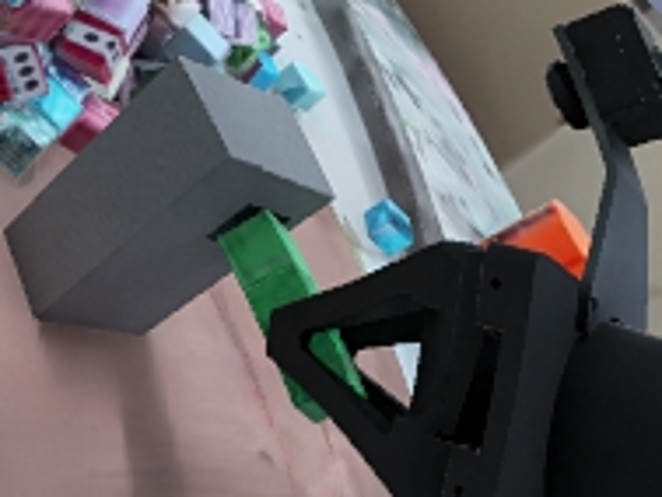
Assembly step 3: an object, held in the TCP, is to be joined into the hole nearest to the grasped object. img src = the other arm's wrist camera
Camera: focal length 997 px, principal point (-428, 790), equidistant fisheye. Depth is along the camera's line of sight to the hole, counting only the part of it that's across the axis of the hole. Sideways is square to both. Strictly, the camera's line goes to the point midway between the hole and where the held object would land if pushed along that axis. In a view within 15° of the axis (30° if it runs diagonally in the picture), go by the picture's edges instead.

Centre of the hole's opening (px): (247, 228)
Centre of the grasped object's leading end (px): (253, 235)
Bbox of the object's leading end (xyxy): [215, 208, 290, 261]
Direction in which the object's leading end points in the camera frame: [-0.14, -0.98, 0.16]
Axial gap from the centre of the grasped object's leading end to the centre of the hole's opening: 2.8 mm
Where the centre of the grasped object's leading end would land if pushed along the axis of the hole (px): (250, 228)
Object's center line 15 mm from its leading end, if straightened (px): (271, 277)

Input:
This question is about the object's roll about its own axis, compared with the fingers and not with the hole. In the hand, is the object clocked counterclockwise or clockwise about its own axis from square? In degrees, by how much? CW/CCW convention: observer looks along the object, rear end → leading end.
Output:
Unclear from this view: somewhere between 28° clockwise and 0°. A closer look or another angle would help.

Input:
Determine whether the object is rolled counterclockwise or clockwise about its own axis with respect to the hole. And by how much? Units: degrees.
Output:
Hard to tell from this view: probably between 35° clockwise and 7° clockwise. I'd look again from closer, or from another side.

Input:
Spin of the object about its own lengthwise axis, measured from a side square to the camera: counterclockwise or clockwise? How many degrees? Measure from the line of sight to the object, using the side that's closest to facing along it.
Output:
Can't tell exactly from this view: probably between 6° counterclockwise and 34° counterclockwise. A closer look or another angle would help.

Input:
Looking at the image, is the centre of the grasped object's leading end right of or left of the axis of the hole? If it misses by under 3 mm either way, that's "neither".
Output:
neither
